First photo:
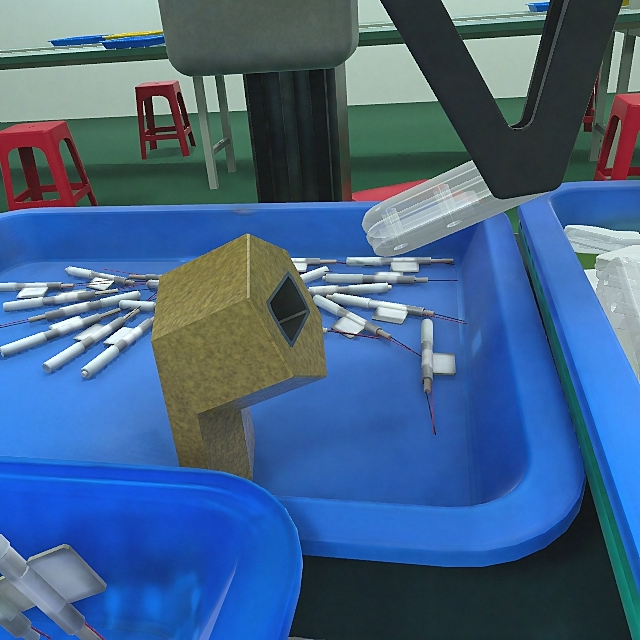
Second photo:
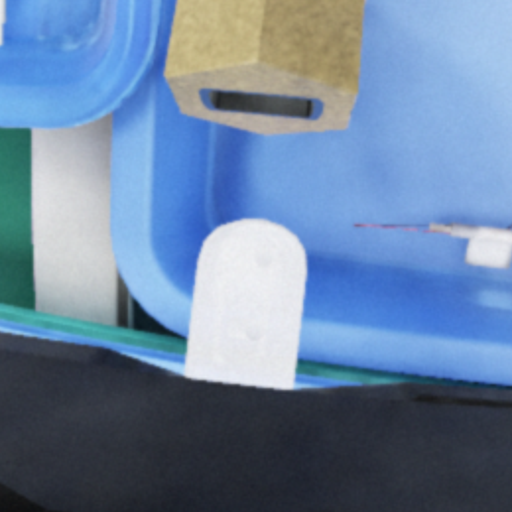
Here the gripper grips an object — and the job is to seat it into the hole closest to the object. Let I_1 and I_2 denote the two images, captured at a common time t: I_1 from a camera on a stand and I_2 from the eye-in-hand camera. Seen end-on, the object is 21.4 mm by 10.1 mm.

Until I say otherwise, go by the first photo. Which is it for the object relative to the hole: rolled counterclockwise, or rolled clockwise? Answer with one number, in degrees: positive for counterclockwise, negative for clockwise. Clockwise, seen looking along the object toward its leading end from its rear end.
-27.0
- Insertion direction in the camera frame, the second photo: [0.11, -0.99, 0.11]
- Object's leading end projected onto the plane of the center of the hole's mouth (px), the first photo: [278, 280]
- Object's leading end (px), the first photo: [368, 240]

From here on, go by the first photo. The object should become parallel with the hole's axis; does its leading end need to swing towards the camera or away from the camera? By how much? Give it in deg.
0.0 degrees
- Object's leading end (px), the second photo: [257, 221]

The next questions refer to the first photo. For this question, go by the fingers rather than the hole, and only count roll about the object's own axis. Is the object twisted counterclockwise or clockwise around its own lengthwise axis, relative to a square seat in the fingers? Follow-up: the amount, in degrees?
Clockwise, 22.6 degrees
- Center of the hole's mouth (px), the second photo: [261, 104]
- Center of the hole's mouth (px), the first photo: [289, 307]
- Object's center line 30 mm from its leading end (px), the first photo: [477, 192]
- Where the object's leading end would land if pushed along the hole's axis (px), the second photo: [272, 93]
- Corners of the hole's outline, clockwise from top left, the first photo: [289, 274], [308, 310], [290, 343], [268, 304]
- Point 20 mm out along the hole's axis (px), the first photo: [353, 280]
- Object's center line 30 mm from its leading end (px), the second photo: [240, 368]

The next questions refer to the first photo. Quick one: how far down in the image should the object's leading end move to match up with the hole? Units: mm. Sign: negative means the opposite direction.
+8.1

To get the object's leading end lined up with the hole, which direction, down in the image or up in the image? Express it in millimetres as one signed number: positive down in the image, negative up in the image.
+8.1
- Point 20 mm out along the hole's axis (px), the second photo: [251, 190]

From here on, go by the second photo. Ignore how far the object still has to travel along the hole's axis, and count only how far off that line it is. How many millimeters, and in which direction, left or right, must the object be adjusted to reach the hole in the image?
2.0 mm, left

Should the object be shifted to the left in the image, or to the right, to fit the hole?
It should be shifted to the left.
